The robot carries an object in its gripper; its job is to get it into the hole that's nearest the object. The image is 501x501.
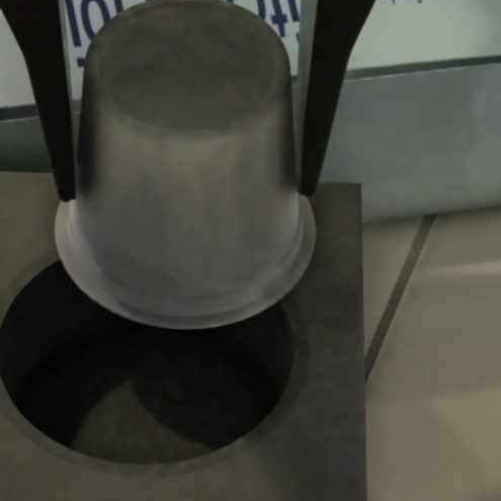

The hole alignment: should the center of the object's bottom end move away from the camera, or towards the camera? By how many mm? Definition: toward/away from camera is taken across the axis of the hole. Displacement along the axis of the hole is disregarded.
towards, 30.0 mm

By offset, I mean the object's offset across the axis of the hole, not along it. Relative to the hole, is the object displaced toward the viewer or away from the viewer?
Away from the viewer

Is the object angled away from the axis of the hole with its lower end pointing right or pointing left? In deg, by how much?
0°

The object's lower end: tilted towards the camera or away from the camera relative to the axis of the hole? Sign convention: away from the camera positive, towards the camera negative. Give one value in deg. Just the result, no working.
1

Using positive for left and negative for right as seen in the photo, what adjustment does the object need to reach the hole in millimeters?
+7.5 mm

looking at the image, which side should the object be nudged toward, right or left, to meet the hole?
left

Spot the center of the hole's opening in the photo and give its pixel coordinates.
(146, 347)

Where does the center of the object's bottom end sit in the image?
(185, 229)

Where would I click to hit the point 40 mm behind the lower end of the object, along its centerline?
(187, 86)

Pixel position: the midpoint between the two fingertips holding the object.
(190, 196)

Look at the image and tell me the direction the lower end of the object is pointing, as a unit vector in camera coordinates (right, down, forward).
[-0.07, 0.64, 0.76]

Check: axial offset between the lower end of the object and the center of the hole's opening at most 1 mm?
yes

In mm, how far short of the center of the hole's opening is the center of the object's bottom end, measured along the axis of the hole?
0.6 mm

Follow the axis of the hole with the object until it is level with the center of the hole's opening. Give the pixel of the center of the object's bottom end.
(185, 231)
